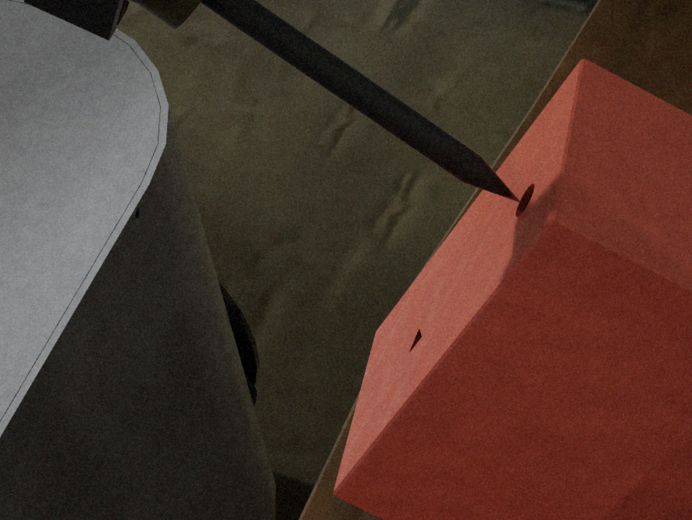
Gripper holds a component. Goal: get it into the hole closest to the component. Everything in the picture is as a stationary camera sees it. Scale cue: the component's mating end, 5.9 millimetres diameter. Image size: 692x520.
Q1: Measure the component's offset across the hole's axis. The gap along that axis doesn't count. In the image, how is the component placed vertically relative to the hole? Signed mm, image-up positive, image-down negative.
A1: -0.8 mm
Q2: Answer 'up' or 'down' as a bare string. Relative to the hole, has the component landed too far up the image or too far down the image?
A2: down
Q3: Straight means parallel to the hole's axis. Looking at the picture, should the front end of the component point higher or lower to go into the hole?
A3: higher
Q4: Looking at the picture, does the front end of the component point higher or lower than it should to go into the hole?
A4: lower
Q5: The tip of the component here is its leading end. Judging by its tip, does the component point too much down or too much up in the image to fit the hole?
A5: down
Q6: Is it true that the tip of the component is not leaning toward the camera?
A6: Yes
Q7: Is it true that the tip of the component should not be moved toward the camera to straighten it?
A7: No
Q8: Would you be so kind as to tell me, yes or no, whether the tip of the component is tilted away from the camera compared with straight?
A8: Yes
